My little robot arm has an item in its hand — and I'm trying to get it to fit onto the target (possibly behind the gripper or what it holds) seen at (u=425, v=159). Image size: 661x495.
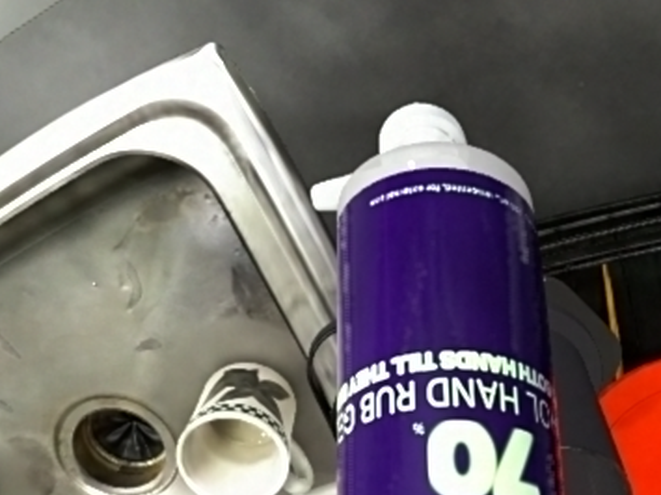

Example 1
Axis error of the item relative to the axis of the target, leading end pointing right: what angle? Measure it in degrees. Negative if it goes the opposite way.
-3

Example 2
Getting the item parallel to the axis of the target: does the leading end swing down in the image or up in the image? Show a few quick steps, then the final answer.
Leading end at (434, 198)
50 mm back along its center line: (445, 371)
If it were straight, that would be at (447, 267)
The difference has a component of 119.8 px down in the image
At about 4.38 px/mm, that's 119.8 / 4.38 = 27.4 mm
Its rear end leans asin(27.4 / 50) = 33° that way, so its leading end points up in the image
Answer: down
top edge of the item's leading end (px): (446, 137)

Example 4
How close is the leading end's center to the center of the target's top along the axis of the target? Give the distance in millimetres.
Can't tell exactly when looking along the axis: roughly 32 to 58 mm. A look from the side would help.
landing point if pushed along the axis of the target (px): (426, 161)
